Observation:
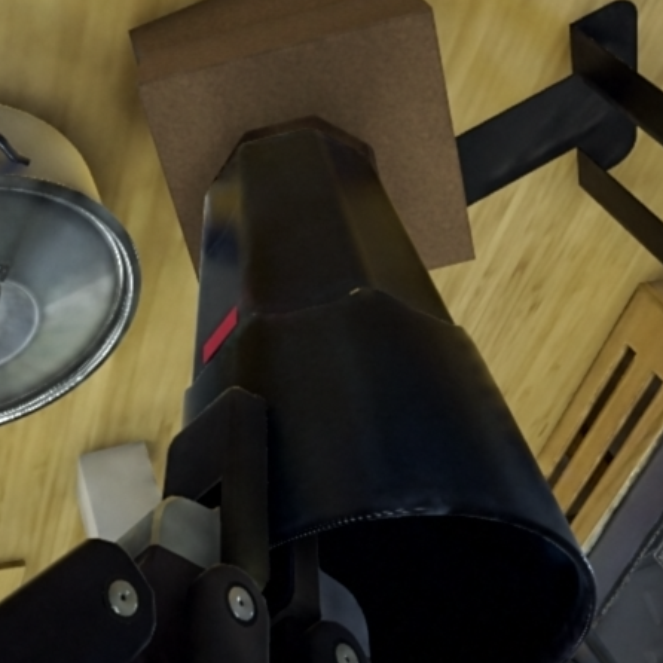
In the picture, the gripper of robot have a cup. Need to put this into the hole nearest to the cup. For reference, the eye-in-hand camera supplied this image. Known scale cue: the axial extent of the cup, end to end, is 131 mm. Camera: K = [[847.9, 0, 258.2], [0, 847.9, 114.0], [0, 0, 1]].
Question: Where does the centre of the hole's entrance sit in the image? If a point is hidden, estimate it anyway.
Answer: (298, 197)
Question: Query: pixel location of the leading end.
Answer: (293, 200)
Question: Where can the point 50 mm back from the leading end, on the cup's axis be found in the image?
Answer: (317, 316)
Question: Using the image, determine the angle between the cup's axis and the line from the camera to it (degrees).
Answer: 37°
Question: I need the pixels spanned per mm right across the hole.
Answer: 2.9
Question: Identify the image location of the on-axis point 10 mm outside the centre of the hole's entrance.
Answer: (301, 211)
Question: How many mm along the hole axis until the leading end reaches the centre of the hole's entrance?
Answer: 28.4 mm
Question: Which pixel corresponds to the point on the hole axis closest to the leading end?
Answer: (308, 238)
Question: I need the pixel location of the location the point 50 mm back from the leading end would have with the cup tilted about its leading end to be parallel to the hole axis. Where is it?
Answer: (313, 289)
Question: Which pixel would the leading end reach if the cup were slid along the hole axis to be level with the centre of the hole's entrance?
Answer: (284, 162)
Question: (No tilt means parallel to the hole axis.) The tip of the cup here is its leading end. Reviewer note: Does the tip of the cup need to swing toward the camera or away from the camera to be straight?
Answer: The tip needs to swing 10° away from the camera.
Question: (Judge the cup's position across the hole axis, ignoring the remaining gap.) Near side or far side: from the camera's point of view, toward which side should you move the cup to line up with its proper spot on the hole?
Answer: Far side
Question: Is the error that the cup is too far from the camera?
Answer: No
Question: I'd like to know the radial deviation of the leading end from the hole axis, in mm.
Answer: 14.4 mm
